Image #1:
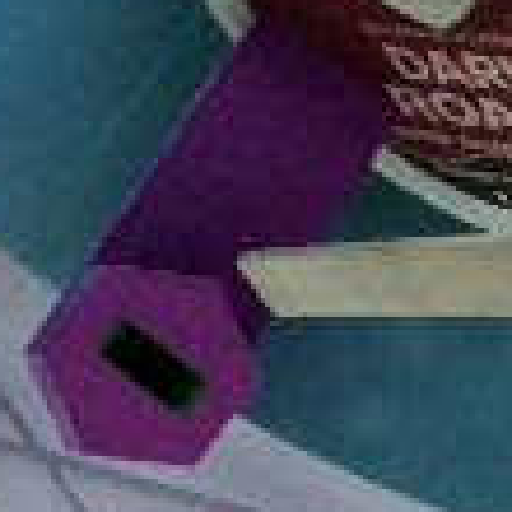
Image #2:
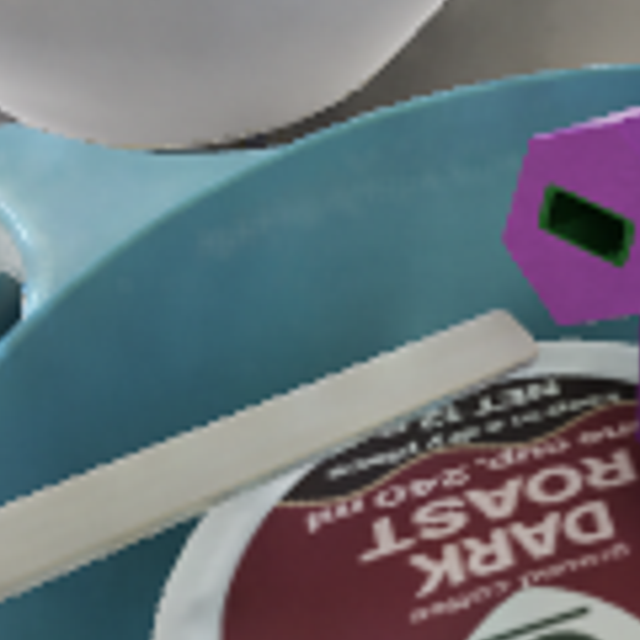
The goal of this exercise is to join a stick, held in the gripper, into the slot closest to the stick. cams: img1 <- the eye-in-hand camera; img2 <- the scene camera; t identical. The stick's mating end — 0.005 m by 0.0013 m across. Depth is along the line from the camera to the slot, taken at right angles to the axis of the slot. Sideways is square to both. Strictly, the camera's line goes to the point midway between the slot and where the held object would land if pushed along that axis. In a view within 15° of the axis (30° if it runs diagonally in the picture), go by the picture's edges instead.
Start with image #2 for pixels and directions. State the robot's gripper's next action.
Tilt the stick's back end 5 degrees closer to the camera, pivoting on its leading end. Twist it 16 degrees counterclockwise, as seen from its back end. Shift the stick 5.4 mm up in the image and 7.7 mm closer to the camera. Then guide it straight in.
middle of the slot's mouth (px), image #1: (152, 366)
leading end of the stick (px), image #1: (261, 282)
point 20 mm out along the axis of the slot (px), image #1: (186, 370)
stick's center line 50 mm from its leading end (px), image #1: (449, 282)
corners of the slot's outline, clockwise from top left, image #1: (127, 321), (203, 378), (178, 411), (102, 354)
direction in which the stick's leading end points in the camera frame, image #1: [-0.28, 0.01, 0.96]
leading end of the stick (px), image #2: (520, 335)
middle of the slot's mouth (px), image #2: (586, 225)
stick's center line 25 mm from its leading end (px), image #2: (203, 464)
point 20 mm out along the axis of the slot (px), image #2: (370, 302)
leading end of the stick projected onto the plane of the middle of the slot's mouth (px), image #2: (525, 333)
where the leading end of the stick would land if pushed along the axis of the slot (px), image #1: (260, 283)
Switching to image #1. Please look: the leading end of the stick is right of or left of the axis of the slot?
right
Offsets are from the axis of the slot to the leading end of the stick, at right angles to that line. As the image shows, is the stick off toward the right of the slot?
Yes
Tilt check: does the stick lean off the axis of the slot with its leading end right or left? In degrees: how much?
left, 5 degrees
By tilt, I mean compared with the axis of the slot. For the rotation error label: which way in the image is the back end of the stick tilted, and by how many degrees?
Right, 5°
